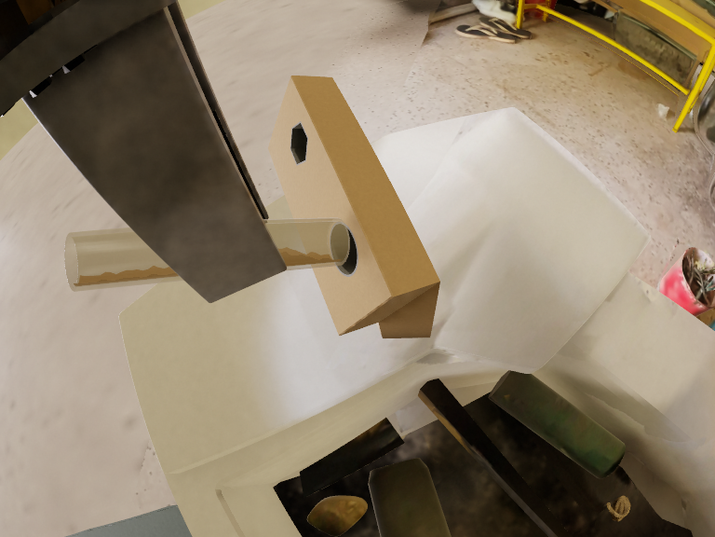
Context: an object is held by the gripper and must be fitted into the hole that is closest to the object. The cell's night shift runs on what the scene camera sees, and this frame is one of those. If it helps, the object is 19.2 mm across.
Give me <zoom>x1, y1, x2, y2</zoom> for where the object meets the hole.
<zoom>270, 200, 430, 360</zoom>
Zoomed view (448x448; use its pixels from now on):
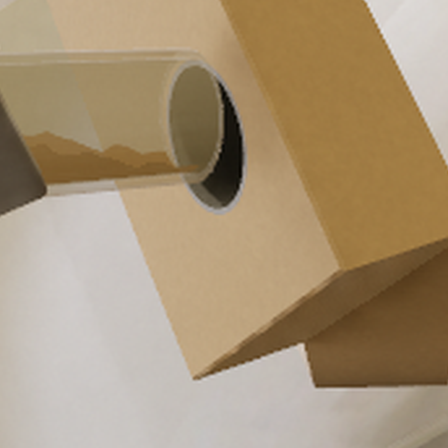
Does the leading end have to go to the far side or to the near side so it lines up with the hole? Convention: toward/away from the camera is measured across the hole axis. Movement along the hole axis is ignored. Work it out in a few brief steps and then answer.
Leading end at (189, 115), hole at (204, 137)
Gap along the axis ≈ 6.4 mm
Pushed straight in, it lands at (227, 108)
Its miss has a component of 29.0 px to the near side
Scale that way ≈ 3.26 px/mm
Offset = 29.0 / 3.26 = 8.9 mm
So: far side
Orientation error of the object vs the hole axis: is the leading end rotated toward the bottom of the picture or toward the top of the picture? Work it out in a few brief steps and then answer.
Leading end at (189, 115)
20 mm back along its center line: (59, 123)
If it were straight, that would be at (60, 142)
The difference has a component of 18.6 px toward the top of the picture
At about 7.51 px/mm, that's 18.6 / 7.51 = 2.5 mm
Its rear end leans asin(2.5 / 20) = 7° that way, so its leading end points toward the bottom of the picture
So: down
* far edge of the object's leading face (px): (159, 122)
